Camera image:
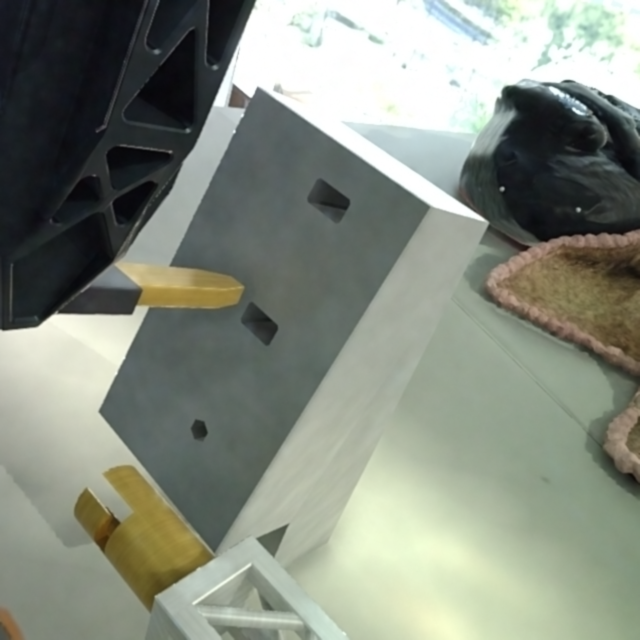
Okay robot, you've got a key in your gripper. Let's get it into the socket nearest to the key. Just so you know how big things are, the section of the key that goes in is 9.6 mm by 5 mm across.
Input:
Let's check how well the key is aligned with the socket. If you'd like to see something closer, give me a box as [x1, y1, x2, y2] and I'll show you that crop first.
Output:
[60, 160, 310, 410]
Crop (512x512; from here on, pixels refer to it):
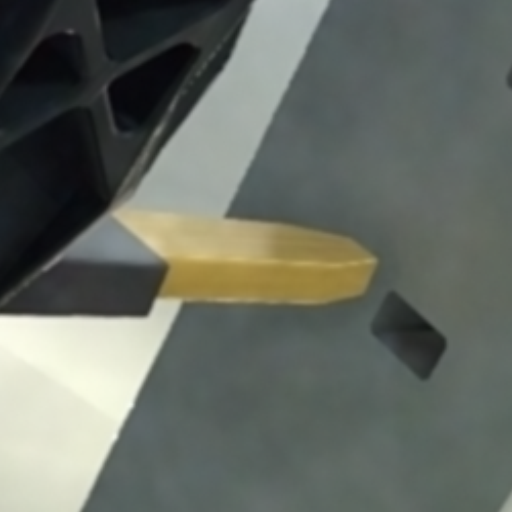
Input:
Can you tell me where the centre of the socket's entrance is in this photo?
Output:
[407, 335]
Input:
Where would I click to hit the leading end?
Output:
[357, 267]
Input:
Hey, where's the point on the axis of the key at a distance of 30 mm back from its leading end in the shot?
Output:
[153, 254]
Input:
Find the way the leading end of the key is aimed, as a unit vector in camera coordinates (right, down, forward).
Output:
[0.54, 0.00, 0.84]
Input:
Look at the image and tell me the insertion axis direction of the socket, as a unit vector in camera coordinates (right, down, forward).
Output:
[0.56, -0.02, 0.83]
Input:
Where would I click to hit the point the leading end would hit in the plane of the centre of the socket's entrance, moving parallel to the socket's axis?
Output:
[392, 268]
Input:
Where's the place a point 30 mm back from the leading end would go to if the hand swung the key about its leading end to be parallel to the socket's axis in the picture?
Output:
[150, 261]
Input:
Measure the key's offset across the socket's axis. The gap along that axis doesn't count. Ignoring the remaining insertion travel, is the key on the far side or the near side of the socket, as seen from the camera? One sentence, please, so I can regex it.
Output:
It is on the far side.
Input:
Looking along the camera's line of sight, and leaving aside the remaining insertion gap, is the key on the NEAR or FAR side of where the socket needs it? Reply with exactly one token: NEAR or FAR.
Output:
FAR
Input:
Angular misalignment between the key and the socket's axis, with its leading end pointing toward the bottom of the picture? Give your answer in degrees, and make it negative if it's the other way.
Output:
1
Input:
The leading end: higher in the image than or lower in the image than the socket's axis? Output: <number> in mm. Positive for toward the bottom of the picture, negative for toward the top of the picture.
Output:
-7.9
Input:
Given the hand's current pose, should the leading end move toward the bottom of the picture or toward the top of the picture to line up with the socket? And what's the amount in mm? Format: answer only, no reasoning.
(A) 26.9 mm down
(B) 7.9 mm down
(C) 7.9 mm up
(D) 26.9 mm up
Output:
B
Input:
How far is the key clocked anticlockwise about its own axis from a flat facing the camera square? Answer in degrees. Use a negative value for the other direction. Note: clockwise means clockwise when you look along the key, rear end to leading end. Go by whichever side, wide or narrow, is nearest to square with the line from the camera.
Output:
-28
